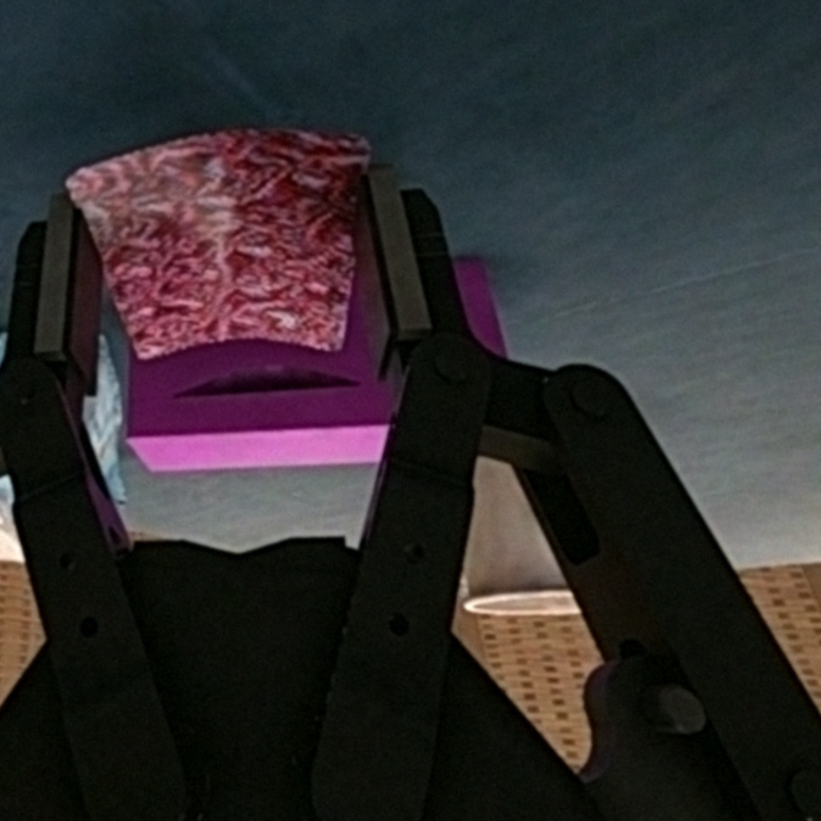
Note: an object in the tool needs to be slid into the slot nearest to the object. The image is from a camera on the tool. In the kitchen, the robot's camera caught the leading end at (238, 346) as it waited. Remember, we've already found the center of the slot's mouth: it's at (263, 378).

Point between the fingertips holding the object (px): (220, 215)
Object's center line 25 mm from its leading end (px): (233, 305)
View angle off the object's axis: 25°
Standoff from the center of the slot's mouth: 30.9 mm
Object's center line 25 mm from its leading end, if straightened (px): (226, 306)
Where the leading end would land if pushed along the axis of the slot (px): (250, 386)
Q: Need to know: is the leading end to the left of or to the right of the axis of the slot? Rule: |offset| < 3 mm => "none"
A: Left
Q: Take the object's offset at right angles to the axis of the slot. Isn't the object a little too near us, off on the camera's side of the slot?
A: Yes
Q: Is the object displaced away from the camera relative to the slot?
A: No
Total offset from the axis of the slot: 4.9 mm
